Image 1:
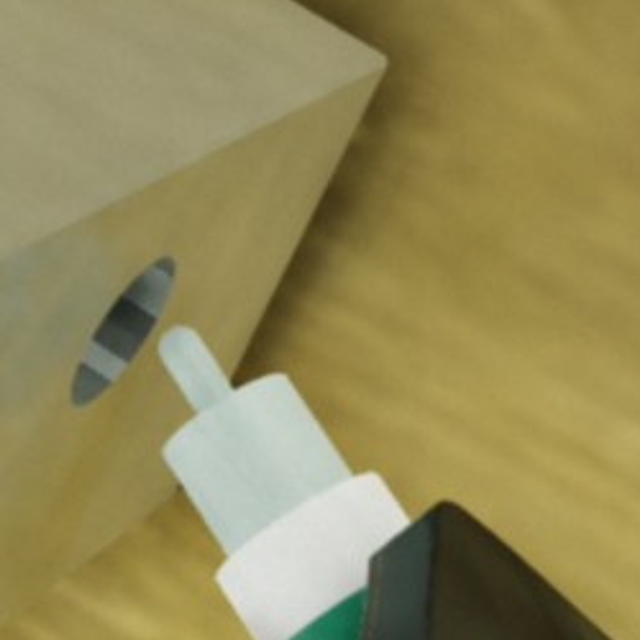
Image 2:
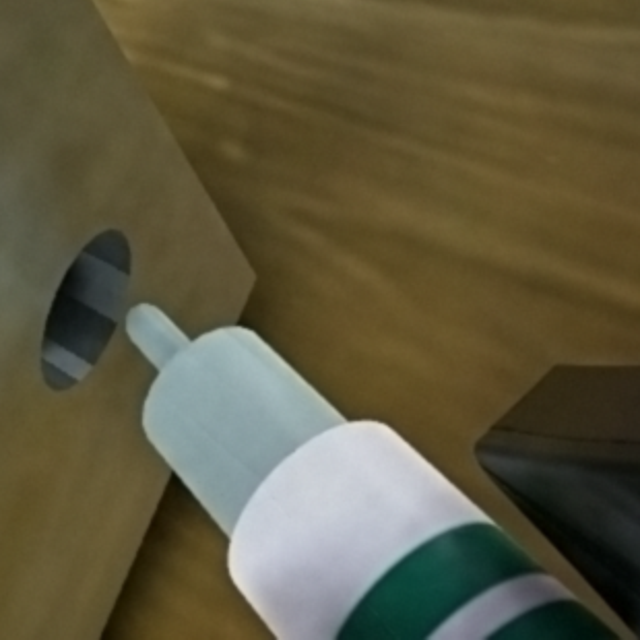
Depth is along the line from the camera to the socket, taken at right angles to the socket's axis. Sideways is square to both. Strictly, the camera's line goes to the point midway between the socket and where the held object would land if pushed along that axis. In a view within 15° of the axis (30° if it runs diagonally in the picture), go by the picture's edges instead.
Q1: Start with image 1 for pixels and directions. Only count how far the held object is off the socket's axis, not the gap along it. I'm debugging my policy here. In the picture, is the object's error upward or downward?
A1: Upward
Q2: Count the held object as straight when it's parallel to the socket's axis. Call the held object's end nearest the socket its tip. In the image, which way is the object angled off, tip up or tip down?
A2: Tip up
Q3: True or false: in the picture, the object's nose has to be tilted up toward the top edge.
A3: False
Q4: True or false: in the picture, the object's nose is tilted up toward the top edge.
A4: True
